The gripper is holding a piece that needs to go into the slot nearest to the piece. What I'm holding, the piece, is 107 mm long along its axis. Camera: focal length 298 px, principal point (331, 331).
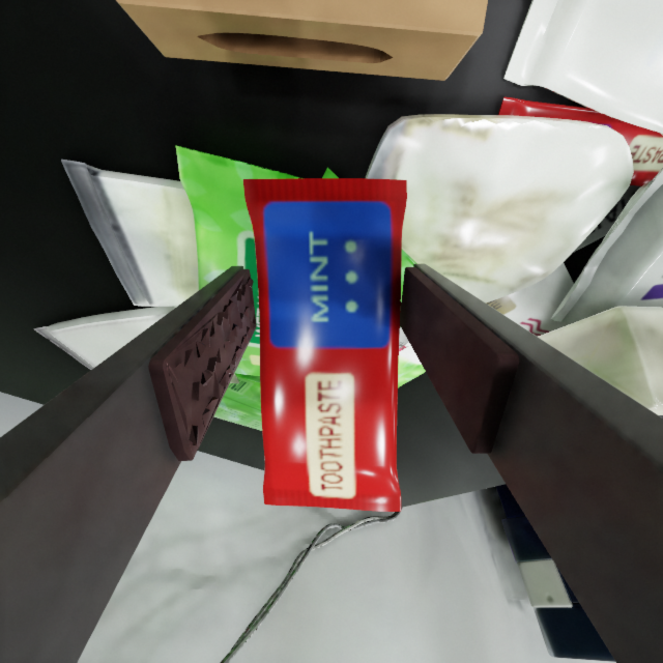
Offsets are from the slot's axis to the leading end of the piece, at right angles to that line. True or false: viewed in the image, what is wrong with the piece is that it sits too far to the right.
True

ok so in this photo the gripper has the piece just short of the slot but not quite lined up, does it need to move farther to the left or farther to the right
farther to the left

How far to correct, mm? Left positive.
9.0 mm

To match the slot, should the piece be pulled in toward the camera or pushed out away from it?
Pushed out

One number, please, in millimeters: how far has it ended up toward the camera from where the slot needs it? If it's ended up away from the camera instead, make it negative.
+1.0 mm

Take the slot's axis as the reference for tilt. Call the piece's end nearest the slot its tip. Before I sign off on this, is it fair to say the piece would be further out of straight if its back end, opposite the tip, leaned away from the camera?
No

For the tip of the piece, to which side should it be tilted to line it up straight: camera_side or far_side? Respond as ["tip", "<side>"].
["tip", "camera_side"]

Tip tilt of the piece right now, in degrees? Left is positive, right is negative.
+4.1°
